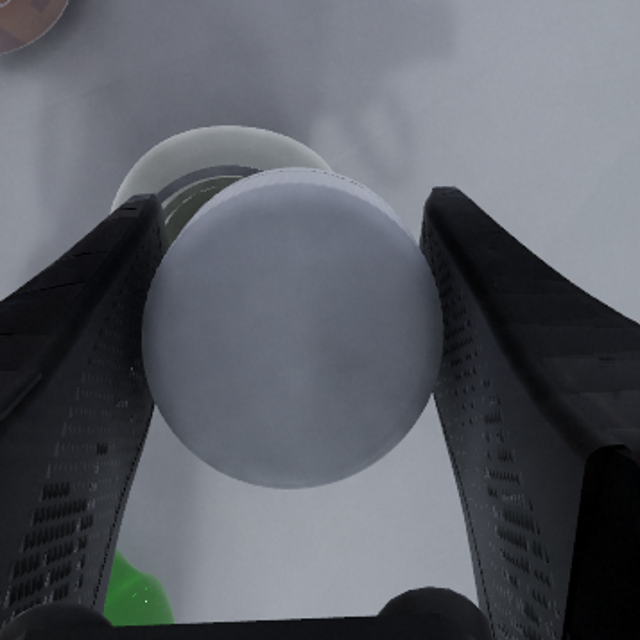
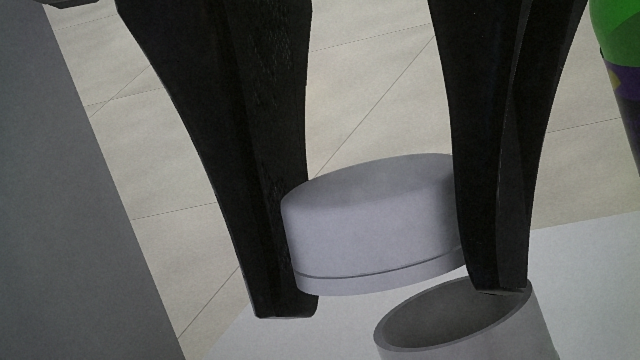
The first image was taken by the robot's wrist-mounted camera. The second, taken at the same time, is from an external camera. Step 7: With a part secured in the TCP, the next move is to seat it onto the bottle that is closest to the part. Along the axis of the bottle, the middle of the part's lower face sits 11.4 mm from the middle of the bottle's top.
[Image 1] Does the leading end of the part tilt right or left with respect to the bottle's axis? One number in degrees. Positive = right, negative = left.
4.7
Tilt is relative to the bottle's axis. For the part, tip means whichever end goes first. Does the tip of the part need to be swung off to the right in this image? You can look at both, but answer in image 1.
No.
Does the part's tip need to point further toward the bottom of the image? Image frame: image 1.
Yes
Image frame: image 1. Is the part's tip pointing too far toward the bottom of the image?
No
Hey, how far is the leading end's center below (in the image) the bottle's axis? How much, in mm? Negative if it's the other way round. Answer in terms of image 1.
3.3
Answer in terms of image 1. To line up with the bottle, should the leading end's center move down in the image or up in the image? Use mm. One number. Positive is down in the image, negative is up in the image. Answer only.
-3.3
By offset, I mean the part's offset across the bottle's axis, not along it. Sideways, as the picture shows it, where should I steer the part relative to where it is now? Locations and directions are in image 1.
Further left
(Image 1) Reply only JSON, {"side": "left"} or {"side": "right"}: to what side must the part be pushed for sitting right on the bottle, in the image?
{"side": "left"}
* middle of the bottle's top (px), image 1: [227, 270]
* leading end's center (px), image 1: [296, 300]
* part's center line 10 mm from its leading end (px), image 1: [294, 320]
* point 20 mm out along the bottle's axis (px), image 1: [224, 285]
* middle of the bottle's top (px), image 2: [452, 310]
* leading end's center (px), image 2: [390, 262]
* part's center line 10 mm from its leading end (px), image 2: [380, 215]
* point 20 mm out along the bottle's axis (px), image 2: [420, 221]
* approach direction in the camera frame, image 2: [0.33, 0.90, 0.29]
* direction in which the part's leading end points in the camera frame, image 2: [0.22, 0.95, 0.21]
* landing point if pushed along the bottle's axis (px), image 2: [409, 312]
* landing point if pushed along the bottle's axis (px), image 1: [291, 290]
